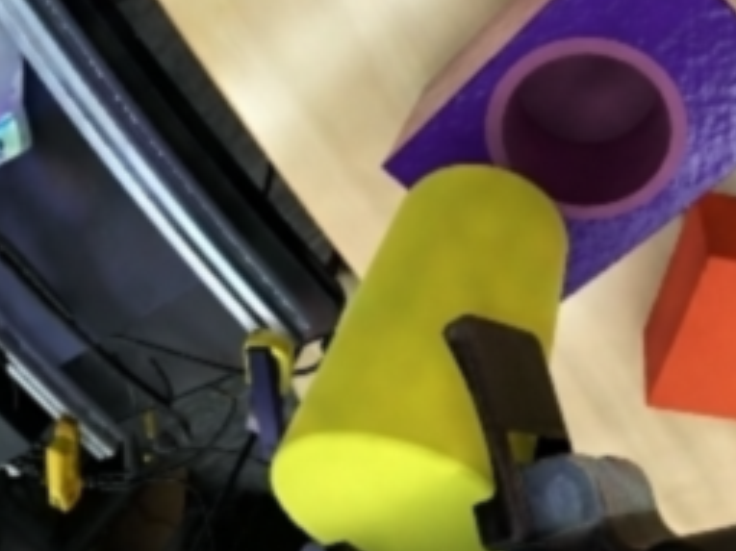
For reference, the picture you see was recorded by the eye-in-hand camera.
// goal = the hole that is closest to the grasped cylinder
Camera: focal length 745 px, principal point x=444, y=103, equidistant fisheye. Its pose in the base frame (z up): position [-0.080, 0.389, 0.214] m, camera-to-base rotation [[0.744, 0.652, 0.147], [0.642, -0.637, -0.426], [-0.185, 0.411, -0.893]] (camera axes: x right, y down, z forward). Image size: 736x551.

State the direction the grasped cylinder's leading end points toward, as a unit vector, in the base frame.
[0.01, 0.04, -1.00]
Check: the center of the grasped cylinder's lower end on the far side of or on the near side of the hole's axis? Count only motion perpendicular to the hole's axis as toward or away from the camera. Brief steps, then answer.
Leading end at x=481, y=237, hole at x=586, y=133
Gap along the axis ≈ 21.0 mm
Pushed straight in, it lands at x=493, y=190
Its miss has a component of 69.4 px to the far side
Scale that way ≈ 3.56 px/mm
Offset = 69.4 / 3.56 = 19.5 mm
Final answer: Far side
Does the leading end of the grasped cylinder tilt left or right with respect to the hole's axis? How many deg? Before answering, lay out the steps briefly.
Leading end at x=481, y=237
50 mm back along its center line: x=429, y=398
If it were straight, that would be at x=439, y=395
The difference has a component of 9.6 px left
At about 5.69 px/mm, that's 9.6 / 5.69 = 1.7 mm
Its back end leans asin(1.7 / 50) = 2° that way, so its leading end points right
Final answer: Right, 2°
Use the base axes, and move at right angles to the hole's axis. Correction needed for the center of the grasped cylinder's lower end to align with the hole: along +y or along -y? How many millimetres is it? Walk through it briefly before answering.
Move right ≈ 20.5 mm, along [0.80, 0.60, 0.00]
Move to the far side ≈ -19.5 mm, along [0.60, -0.80, 0.00]
y: 20.5 × 0.6 + -19.5 × -0.8 = 27.9 mm
Final answer: +y, 27.9 mm
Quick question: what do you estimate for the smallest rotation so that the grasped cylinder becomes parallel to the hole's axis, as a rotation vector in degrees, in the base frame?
[-2, 1, 0]
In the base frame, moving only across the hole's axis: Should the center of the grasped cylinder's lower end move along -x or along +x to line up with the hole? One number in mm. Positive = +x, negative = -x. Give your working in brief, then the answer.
Move right ≈ 20.5 mm, along [0.80, 0.60, 0.00]
Move to the far side ≈ -19.5 mm, along [0.60, -0.80, 0.00]
x: 20.5 × 0.8 + -19.5 × 0.6 = 4.7 mm
Final answer: 4.7
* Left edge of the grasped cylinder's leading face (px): x=397, y=221
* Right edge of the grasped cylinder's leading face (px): x=567, y=252
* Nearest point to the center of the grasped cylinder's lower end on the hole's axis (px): x=584, y=177
